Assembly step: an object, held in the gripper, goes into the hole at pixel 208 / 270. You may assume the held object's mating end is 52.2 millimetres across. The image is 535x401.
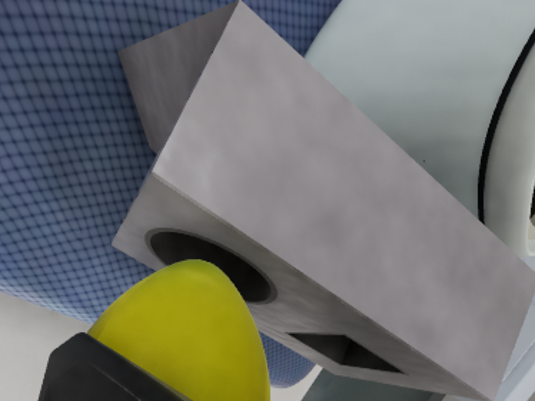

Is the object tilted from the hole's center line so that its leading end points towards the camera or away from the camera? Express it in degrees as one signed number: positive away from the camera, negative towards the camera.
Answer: 9.7
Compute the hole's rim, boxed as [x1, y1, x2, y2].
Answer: [150, 231, 270, 301]
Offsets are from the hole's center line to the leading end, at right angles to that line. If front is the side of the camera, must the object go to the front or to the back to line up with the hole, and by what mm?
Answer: To the back, 33.0 mm.
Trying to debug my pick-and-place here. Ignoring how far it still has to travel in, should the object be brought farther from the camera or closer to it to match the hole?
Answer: Farther
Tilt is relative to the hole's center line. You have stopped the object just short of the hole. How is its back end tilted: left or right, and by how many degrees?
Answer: Right, 9.2°
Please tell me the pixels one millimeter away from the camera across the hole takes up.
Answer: 0.8
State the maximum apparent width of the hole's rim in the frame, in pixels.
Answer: 132
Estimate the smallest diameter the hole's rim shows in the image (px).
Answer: 44
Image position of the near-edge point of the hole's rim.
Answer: (221, 247)
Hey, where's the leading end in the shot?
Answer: (203, 265)
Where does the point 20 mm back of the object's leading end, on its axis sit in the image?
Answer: (186, 324)
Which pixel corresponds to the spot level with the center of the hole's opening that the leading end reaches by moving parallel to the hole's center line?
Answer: (217, 235)
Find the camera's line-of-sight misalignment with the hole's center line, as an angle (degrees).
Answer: 71.5
